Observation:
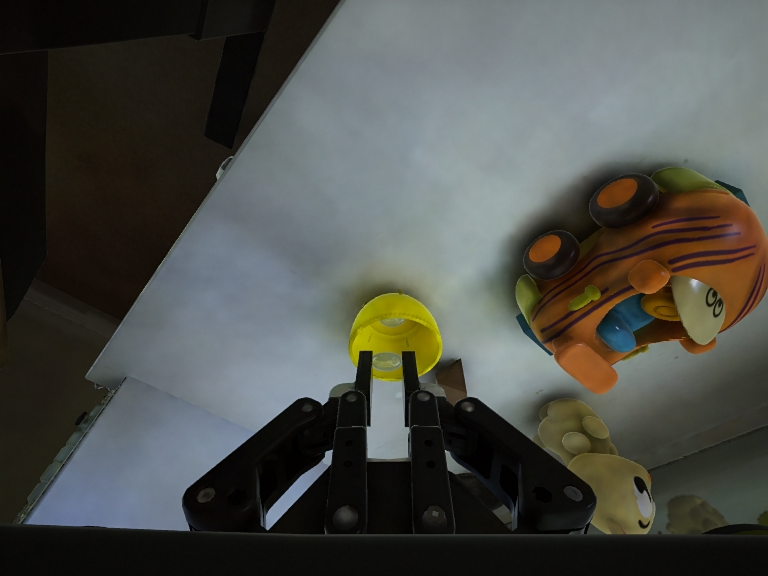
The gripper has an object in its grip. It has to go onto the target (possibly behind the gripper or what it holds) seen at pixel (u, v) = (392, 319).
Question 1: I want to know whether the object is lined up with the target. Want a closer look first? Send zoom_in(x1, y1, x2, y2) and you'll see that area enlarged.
zoom_in(330, 270, 440, 380)
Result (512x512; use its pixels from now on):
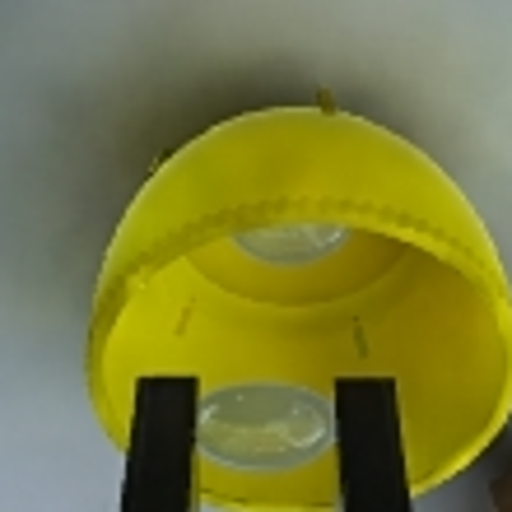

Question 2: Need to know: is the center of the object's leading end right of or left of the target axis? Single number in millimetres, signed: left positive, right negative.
5

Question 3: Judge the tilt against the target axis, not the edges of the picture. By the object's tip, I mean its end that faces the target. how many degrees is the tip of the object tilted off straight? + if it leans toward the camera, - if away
+25°

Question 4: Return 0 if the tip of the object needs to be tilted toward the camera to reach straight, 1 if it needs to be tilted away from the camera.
1

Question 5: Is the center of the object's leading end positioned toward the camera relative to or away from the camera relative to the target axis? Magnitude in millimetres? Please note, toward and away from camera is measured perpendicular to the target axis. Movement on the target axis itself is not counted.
Toward, 7 mm

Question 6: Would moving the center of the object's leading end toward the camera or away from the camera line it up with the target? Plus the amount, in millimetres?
Away, 7 mm

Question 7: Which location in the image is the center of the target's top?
(290, 230)

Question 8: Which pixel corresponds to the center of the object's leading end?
(261, 404)

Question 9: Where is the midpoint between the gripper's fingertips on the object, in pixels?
(263, 446)

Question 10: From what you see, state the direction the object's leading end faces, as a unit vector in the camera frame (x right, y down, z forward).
[-0.01, -0.87, 0.49]

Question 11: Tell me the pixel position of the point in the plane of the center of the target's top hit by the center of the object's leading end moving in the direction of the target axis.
(255, 196)

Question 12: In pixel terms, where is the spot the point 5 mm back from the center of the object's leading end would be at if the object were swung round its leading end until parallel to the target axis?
(262, 435)
